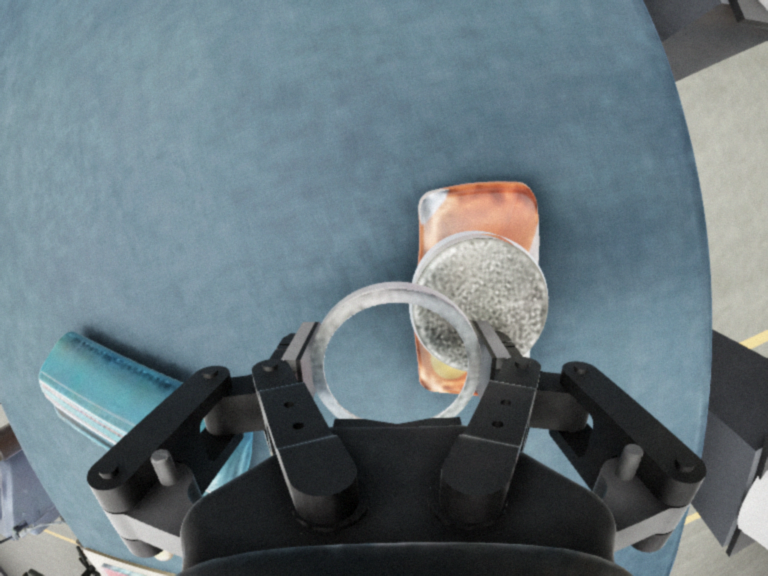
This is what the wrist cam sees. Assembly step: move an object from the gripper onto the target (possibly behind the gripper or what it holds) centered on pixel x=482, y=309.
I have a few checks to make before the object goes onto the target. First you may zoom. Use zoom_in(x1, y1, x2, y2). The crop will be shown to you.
zoom_in(150, 110, 580, 540)
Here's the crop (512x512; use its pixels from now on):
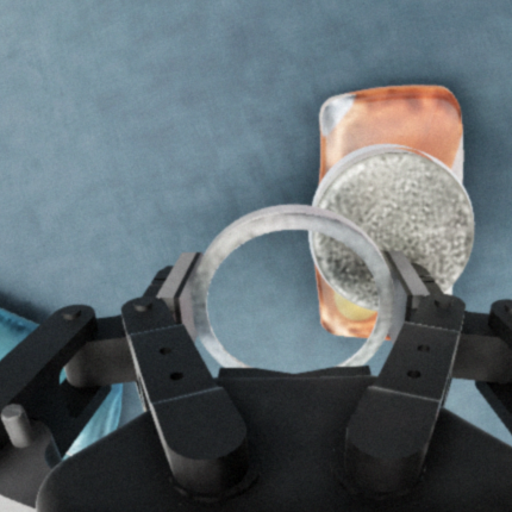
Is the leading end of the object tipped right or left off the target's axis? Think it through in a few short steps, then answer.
Leading end at (292,299)
10 mm back along its center line: (293,315)
If it were straight, that would be at (289,312)
The difference has a component of 2.7 px right
At about 3.36 px/mm, that's 2.7 / 3.36 = 0.8 mm
Its tail end leans asin(0.8 / 10) = 5° that way, so its leading end points left
Answer: Left
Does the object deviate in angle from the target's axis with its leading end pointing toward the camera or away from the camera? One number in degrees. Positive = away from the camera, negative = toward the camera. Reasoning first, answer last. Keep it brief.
If it were straight, the object would be seen about 23° from end-on
It's seen about 28° from end-on
Its tail end leans 28 - 23 = 5° away from the camera, so its leading end points toward the camera
Answer: -5
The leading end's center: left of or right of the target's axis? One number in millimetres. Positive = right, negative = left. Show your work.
Leading end at (292,299), target at (395,237)
Gap along the axis ≈ 13.6 mm
Pushed straight on, it lands at (296,284)
Its miss has a component of 103.8 px left
Scale that way ≈ 2.97 px/mm
Offset = 103.8 / 2.97 = 34.9 mm
Answer: -34.9
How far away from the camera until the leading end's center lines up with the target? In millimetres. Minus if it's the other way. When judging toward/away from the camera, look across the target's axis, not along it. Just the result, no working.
-13.1
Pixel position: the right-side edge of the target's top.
(475,228)
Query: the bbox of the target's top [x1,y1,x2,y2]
[312, 154, 474, 313]
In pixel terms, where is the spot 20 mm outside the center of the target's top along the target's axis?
(404,255)
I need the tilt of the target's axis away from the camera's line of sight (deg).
17°
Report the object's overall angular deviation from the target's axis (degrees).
7°
